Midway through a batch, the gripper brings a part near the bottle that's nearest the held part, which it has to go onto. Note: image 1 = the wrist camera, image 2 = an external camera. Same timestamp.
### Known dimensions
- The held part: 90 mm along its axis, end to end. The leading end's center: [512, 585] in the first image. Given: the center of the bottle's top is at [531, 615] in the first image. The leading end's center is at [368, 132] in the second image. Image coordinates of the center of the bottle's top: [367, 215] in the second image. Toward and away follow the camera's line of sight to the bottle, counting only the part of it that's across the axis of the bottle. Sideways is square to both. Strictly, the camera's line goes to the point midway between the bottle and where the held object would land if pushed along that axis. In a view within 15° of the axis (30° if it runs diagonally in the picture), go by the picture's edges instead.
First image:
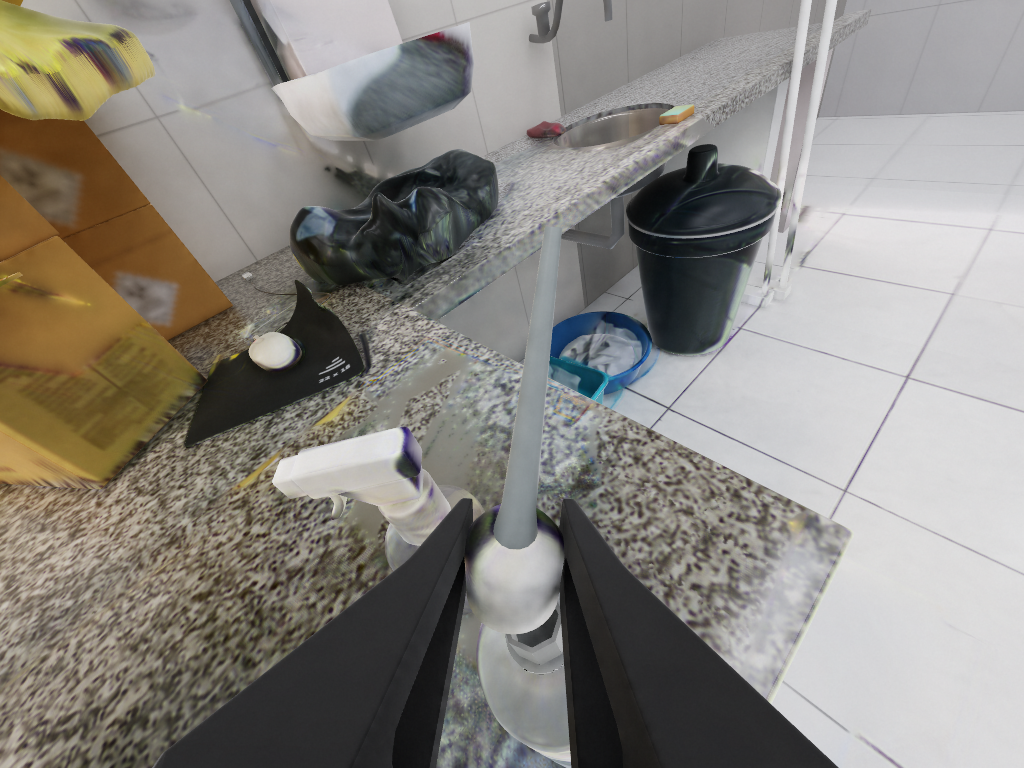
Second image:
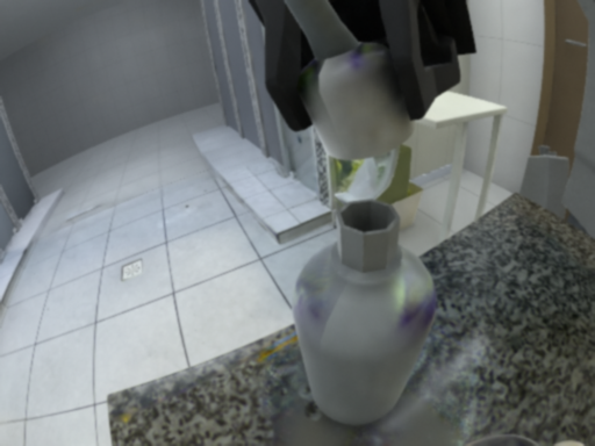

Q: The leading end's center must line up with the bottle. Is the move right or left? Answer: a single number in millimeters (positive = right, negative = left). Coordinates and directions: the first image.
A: 0.4
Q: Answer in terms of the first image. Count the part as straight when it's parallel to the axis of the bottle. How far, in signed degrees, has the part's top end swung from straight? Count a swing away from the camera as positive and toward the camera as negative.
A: +2°
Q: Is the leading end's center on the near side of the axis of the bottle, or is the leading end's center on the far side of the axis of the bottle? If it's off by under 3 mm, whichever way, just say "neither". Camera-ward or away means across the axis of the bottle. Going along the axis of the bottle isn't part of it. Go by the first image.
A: neither
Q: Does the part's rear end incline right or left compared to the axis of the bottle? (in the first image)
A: right
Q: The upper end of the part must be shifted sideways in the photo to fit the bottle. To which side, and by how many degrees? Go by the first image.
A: Left, 18°
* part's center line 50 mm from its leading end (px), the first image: [520, 445]
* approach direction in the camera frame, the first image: [0.22, 0.71, 0.67]
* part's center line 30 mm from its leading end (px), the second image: [326, 23]
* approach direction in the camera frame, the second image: [0.12, 0.81, 0.57]
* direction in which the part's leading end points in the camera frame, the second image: [0.41, 0.68, 0.61]
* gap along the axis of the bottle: 26.0 mm
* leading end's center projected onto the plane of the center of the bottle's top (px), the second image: [368, 214]
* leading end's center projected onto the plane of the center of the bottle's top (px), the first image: [530, 617]
